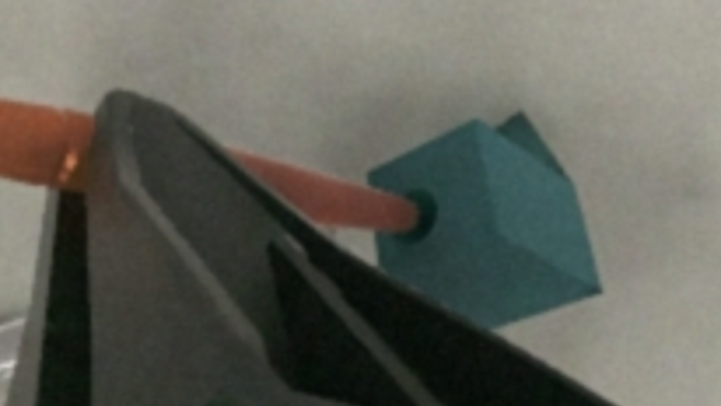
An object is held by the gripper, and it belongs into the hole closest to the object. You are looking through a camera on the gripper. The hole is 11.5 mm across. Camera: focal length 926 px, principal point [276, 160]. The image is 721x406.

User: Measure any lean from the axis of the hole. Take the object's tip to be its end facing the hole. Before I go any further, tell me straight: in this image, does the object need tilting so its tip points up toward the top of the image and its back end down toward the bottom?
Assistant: No
